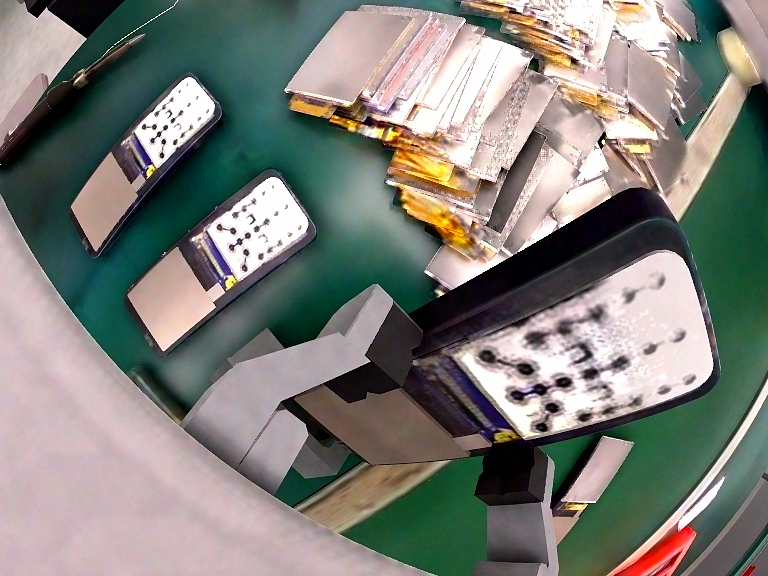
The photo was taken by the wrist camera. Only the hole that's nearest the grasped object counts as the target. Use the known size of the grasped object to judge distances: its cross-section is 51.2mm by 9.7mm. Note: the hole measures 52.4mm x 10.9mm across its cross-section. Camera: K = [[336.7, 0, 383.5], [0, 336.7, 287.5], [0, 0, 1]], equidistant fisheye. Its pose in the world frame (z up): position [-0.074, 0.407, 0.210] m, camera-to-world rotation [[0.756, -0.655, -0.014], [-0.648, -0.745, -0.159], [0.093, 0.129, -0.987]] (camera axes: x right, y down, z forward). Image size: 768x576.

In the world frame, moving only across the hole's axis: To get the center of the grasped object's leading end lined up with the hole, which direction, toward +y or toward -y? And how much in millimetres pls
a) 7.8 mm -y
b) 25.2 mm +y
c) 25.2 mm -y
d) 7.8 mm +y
d

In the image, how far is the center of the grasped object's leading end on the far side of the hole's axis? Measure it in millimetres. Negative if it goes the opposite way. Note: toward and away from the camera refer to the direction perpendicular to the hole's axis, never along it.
-6.6

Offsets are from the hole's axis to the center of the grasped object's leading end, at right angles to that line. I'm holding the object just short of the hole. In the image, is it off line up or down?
down

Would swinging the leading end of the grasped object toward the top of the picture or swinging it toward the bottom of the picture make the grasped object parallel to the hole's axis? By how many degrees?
4 deg down

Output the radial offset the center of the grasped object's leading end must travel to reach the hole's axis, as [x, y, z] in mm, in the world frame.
[6.5, 7.8, -10.0]

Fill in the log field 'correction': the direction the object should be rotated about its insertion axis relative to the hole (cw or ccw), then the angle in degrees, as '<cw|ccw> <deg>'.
cw 5

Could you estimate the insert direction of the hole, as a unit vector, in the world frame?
[-0.84, 0.00, -0.54]

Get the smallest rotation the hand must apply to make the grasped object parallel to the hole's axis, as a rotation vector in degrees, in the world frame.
[0, 8, 0]

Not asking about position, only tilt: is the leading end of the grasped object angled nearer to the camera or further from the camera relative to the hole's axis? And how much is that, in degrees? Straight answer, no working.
7 deg further

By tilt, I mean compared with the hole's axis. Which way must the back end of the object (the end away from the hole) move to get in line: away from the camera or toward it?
Away from the camera

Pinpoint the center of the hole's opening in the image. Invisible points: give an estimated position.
(297, 406)

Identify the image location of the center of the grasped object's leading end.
(328, 424)

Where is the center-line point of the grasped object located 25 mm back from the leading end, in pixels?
(364, 417)

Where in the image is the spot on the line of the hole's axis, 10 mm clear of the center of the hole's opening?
(308, 401)

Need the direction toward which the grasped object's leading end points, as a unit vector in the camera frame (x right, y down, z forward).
[-0.63, 0.42, 0.66]

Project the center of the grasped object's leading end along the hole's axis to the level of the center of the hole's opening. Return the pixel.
(296, 434)

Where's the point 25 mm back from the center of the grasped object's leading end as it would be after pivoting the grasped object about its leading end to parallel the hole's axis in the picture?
(369, 410)
